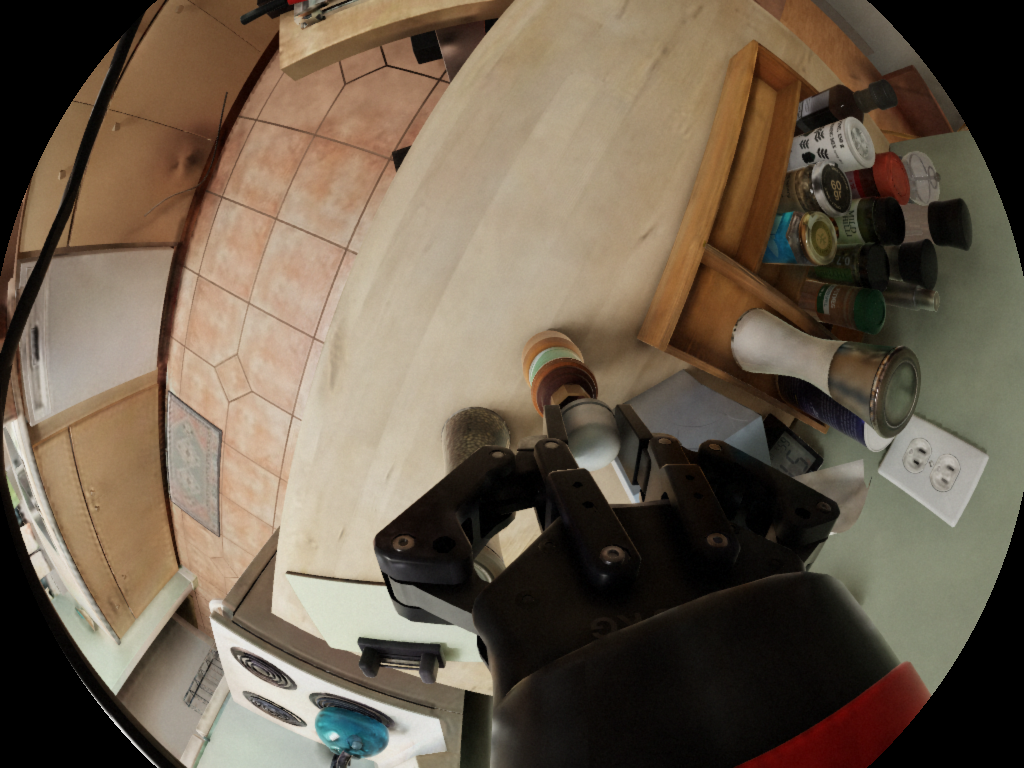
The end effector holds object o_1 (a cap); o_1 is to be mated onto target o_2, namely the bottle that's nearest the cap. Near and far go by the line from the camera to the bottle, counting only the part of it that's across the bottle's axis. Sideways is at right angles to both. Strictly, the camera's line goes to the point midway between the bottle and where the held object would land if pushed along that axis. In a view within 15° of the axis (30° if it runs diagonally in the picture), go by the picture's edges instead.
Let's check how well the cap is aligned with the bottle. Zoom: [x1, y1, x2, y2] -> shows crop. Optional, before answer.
[520, 340, 660, 480]
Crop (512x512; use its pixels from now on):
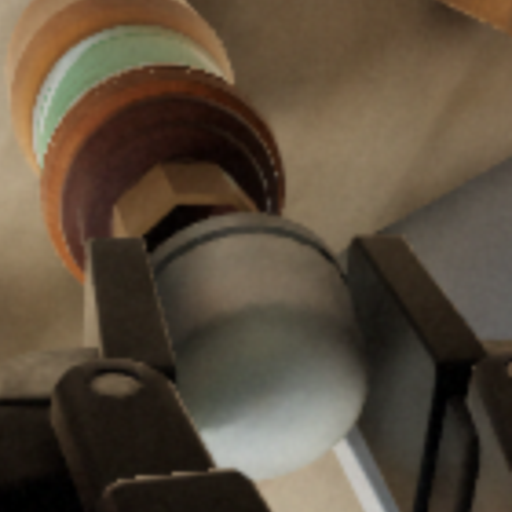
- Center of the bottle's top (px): [201, 266]
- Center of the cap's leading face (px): [236, 309]
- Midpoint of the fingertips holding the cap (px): [238, 306]
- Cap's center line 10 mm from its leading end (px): [248, 354]
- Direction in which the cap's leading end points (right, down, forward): [0.01, -0.47, 0.88]
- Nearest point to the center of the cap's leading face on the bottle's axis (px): [236, 338]
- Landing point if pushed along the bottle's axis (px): [200, 241]

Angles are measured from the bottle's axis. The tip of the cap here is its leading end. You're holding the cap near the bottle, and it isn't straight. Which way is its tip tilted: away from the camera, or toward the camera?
toward

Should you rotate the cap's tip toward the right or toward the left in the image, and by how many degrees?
Toward the left, 7°

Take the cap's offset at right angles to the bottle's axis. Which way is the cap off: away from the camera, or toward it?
toward

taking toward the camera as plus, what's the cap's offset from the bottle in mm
+4 mm
